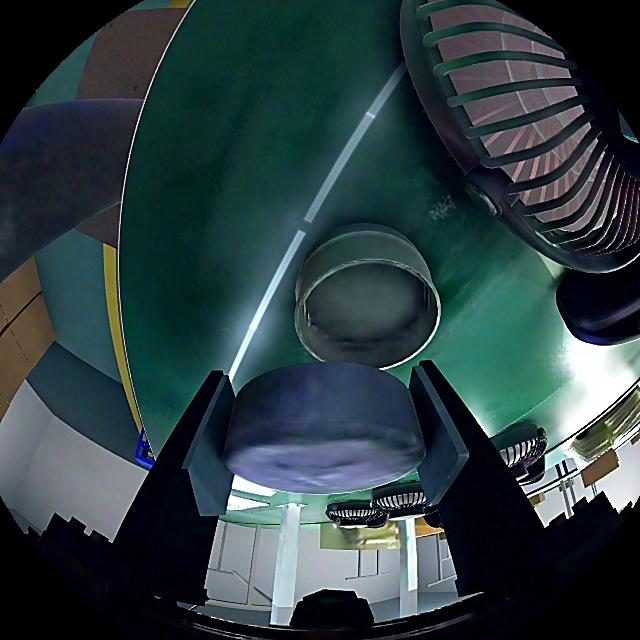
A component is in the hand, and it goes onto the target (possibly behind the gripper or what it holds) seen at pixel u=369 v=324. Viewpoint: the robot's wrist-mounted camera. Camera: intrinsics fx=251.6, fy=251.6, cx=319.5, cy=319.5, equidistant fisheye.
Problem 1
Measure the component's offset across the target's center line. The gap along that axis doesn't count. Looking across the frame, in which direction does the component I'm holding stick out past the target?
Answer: To the left.
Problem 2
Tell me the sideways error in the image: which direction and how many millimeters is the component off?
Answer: Left, 17.7 mm
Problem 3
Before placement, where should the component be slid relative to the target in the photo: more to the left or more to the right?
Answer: It should be slid more to the right.
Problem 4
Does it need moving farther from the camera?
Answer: No.
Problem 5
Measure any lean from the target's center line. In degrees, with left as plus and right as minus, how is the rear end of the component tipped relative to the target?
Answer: -4°
